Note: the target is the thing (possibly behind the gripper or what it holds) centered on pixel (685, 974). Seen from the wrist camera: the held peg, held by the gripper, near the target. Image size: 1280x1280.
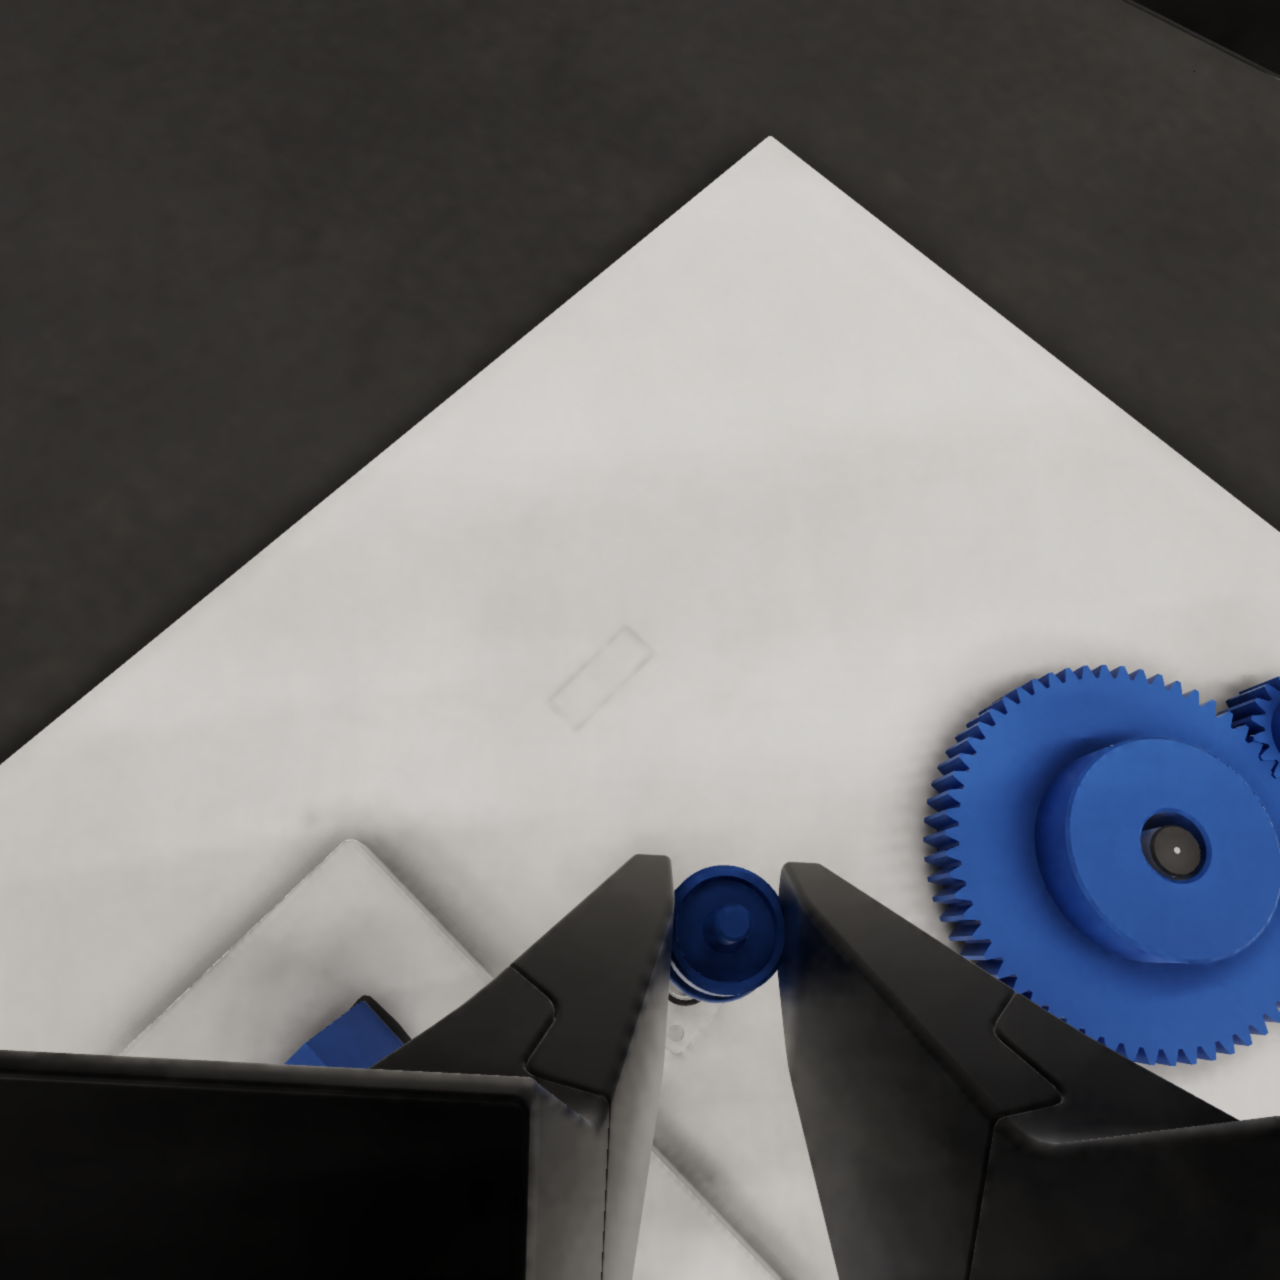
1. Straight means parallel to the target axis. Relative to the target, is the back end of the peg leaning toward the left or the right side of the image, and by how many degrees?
Toward the left side, 3 degrees

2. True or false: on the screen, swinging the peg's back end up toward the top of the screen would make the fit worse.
True

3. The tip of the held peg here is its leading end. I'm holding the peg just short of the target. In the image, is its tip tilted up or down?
Down

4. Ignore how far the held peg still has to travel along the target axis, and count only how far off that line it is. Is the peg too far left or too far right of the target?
right

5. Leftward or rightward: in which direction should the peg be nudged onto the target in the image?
Leftward

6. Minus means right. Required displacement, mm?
0.6 mm

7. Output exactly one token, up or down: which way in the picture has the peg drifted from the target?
up

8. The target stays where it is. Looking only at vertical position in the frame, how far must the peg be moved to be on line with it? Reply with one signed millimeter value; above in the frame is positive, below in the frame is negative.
-4.3 mm
